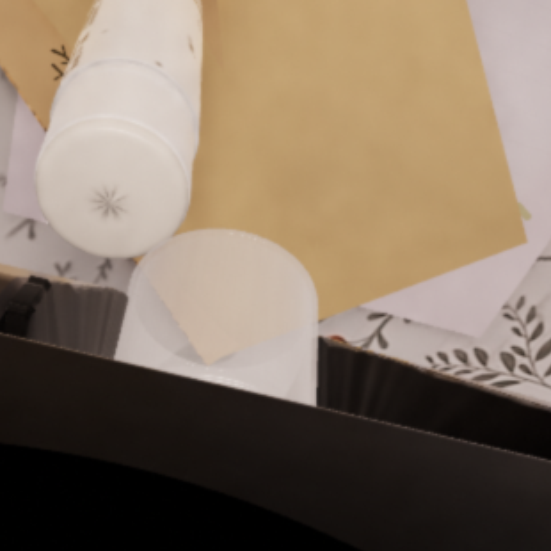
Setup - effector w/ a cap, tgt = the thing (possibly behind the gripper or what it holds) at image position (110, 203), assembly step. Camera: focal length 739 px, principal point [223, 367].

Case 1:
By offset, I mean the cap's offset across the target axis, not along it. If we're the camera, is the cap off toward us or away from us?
away from us

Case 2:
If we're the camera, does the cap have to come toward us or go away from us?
toward us

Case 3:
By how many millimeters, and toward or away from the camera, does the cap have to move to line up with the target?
4.9 mm toward the camera.

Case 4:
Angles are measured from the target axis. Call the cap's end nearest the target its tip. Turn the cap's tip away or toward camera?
away

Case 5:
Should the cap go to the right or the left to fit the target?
It should go to the left.

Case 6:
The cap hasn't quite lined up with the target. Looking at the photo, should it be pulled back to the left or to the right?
It should be pulled back to the left.

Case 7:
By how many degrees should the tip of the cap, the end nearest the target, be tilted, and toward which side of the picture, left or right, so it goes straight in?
4° to the left
